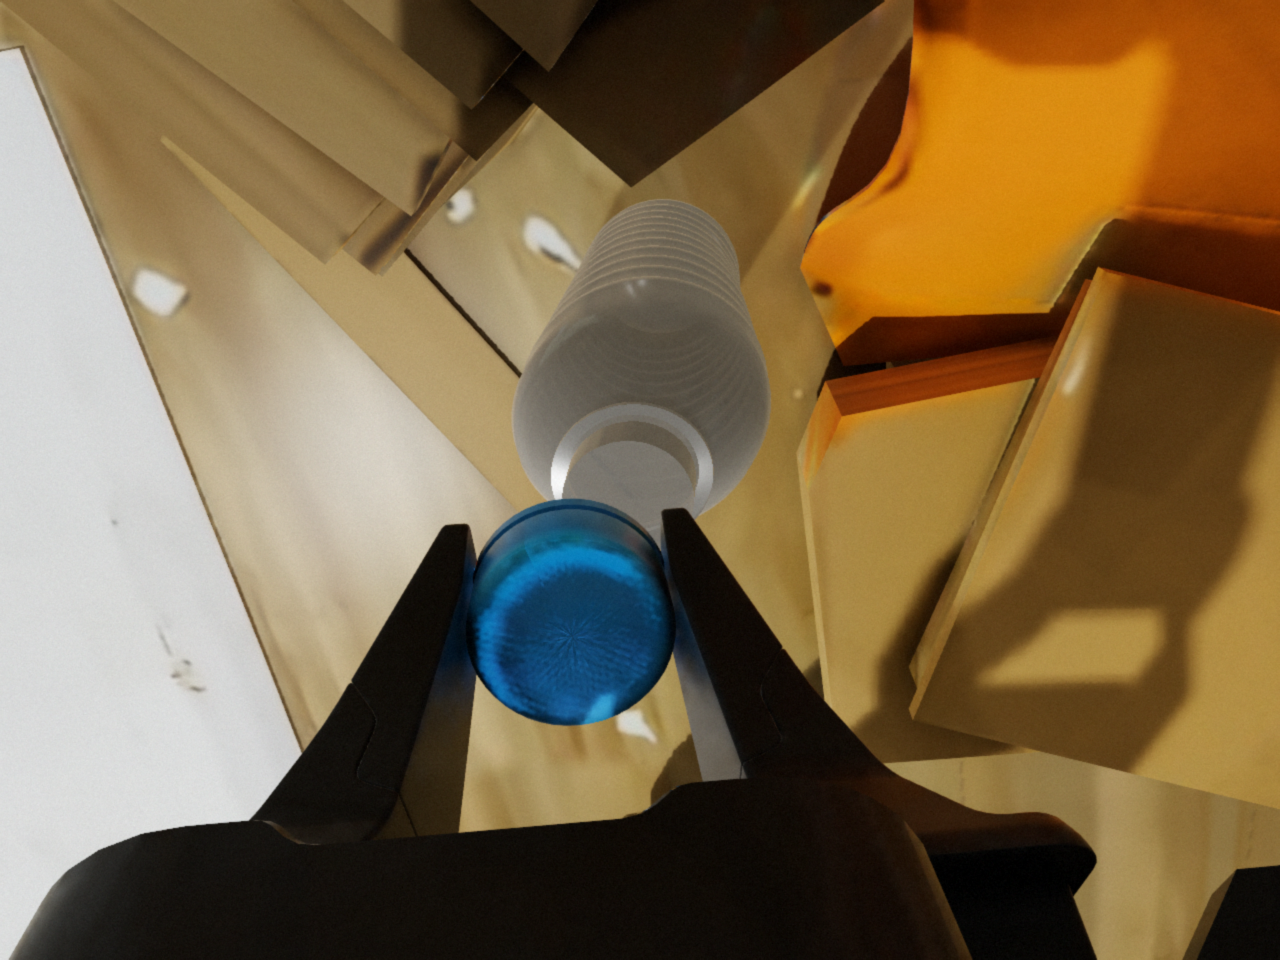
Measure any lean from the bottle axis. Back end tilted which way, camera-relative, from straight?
Toward the camera.
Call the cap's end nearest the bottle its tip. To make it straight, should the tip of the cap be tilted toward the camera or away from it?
The tip should be tilted 9° toward the camera.
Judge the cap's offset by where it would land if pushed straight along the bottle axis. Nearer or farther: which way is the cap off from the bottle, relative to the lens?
Nearer
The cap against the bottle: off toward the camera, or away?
toward the camera
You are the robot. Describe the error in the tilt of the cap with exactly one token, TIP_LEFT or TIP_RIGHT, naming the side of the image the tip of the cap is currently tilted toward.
TIP_LEFT
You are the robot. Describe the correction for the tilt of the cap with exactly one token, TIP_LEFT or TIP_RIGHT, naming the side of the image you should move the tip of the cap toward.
TIP_RIGHT
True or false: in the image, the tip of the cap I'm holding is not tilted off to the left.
False
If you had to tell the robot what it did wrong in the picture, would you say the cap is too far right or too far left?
I'd say it's too far left.
